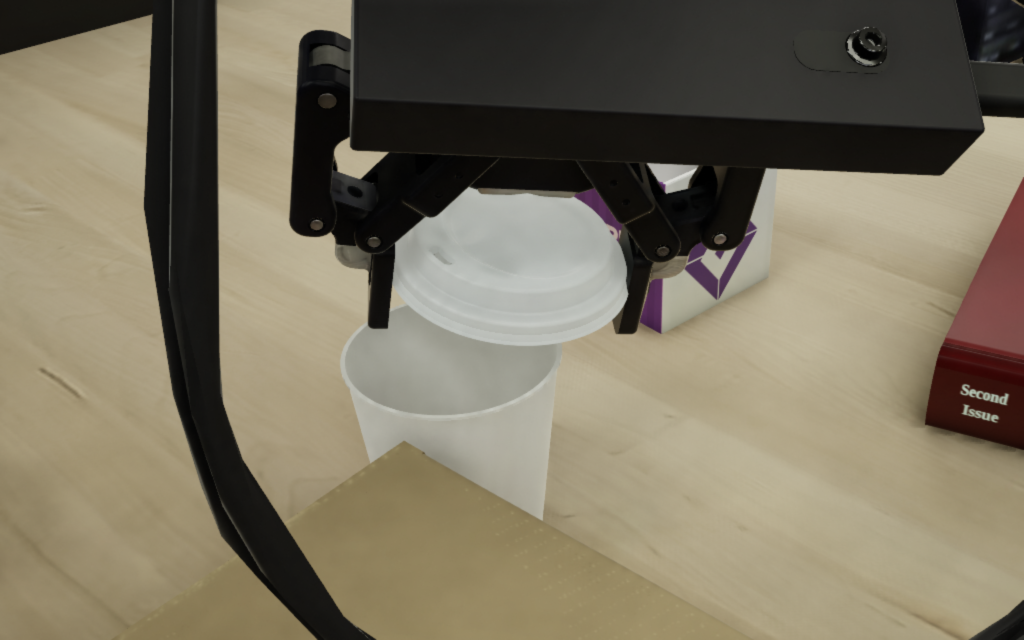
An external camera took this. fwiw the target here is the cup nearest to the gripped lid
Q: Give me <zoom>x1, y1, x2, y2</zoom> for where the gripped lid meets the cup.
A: <zoom>190, 20, 810, 640</zoom>
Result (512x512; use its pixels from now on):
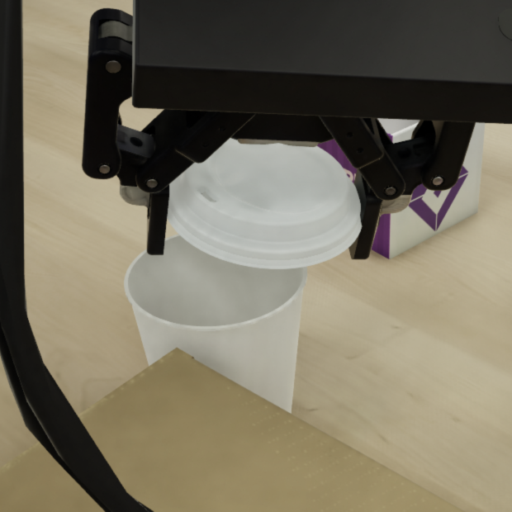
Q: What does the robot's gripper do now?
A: Swing the gripped lid's top 9 degrees left and 6 degrees away from the camera, pivoting on its bottom. Move the gripped lid 21.7 mm left and 12.1 mm toward the camera. Then push it straight on.
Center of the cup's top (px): (215, 273)
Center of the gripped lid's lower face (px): (263, 205)
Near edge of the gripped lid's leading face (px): (268, 269)
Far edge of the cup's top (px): (214, 226)
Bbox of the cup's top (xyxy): [123, 226, 307, 329]
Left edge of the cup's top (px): (123, 280)
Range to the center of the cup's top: 40.8 cm
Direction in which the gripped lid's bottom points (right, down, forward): [-0.11, 0.78, 0.61]
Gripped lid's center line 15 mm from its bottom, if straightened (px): (261, 173)
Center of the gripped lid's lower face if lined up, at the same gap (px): (211, 223)
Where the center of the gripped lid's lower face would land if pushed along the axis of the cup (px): (266, 254)
